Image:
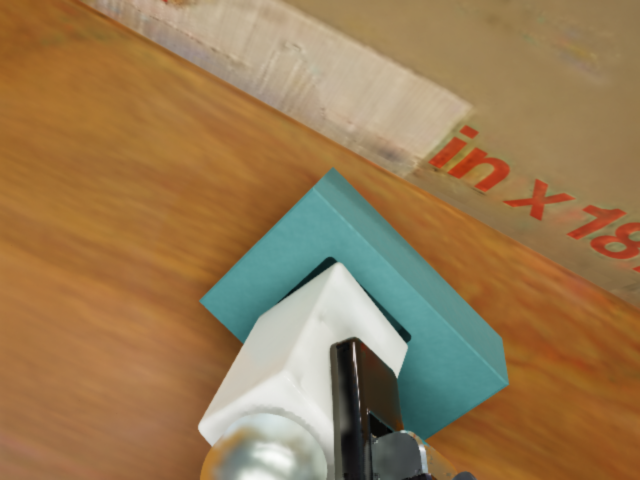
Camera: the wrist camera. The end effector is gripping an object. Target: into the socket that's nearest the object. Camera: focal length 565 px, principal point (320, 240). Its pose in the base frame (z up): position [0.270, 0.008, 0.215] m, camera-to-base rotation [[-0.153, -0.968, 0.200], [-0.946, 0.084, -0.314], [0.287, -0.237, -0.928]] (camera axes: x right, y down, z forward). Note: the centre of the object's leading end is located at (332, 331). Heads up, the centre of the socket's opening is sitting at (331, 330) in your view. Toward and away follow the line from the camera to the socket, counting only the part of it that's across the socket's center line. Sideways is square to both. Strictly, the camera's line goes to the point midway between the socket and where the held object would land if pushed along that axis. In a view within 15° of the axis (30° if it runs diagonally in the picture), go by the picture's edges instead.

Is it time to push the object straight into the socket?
Not yet. Turn the object 7° counterclockwise, as seen from its rear end. Then push it straight in.

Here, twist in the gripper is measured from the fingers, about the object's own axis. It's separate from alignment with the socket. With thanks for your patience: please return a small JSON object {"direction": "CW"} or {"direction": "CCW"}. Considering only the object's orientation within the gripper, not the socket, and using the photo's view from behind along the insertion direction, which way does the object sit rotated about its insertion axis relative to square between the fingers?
{"direction": "CCW"}

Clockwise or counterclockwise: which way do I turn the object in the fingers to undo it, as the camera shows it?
clockwise

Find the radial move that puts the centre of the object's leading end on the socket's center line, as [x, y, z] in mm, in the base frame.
[0.0, 0.2, -0.1]

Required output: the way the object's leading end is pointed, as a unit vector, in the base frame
[0.45, -0.53, -0.72]

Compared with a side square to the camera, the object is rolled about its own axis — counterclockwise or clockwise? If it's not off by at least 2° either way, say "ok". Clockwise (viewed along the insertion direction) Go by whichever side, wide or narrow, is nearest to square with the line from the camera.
clockwise
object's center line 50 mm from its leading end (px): (287, 429)
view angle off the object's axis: 30°
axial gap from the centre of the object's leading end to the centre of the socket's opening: 0.6 mm
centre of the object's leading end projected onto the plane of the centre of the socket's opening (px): (332, 330)
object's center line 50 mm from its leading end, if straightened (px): (289, 431)
